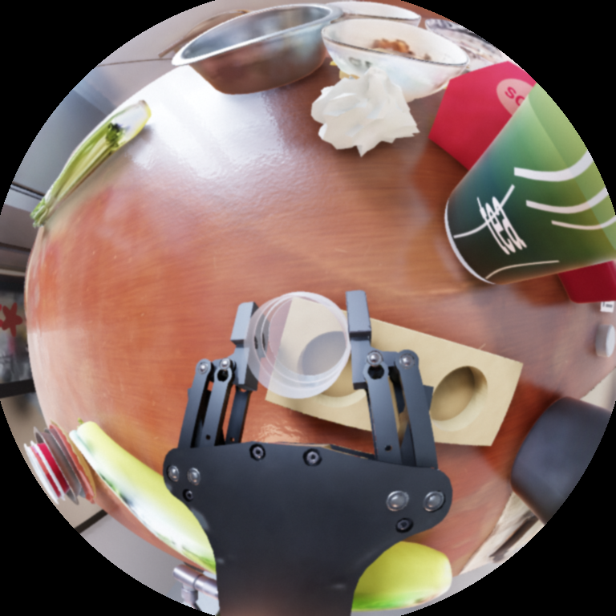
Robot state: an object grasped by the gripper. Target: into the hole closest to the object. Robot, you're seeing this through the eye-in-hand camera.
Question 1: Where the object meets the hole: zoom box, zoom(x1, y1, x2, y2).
zoom(220, 200, 450, 430)
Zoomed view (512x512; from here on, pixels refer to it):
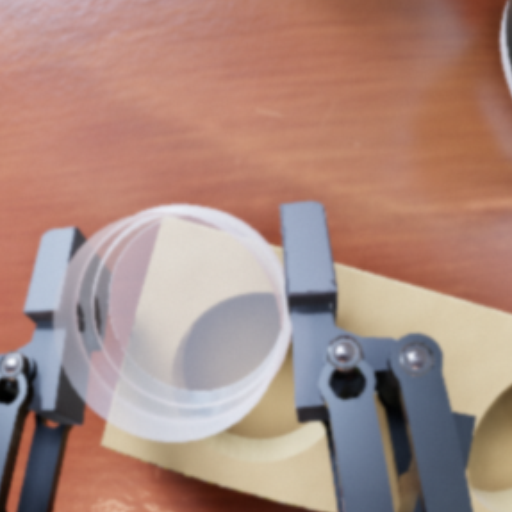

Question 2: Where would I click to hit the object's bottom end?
(194, 305)

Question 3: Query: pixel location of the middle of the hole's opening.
(259, 380)

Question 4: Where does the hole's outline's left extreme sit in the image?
(171, 378)

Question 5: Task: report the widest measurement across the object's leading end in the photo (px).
181 px

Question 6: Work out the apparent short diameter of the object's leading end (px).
174 px

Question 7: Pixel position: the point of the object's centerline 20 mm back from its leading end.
(168, 326)

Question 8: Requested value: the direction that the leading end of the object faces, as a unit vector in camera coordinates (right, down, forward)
[0.19, -0.03, 0.98]

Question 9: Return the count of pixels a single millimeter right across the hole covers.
4.7

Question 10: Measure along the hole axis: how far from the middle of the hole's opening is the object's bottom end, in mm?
Can't tell exactly when looking along the axis: roughly 7 to 19 mm. A look from the side would settle it.

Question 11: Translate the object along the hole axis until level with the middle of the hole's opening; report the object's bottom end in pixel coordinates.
(201, 300)

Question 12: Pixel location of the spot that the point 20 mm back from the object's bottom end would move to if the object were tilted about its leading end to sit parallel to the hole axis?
(174, 317)

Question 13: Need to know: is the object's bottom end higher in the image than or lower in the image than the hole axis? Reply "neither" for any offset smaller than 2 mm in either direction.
higher

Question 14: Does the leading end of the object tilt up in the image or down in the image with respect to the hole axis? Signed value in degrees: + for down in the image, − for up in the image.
-4

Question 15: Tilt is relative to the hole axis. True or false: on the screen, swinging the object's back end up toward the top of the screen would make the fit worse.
False

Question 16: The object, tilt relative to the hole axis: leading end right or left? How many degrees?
right, 3°

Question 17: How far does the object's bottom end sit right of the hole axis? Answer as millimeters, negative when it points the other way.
-12.5

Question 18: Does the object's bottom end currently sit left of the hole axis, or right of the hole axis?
left

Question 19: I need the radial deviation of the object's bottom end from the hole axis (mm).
21.3 mm
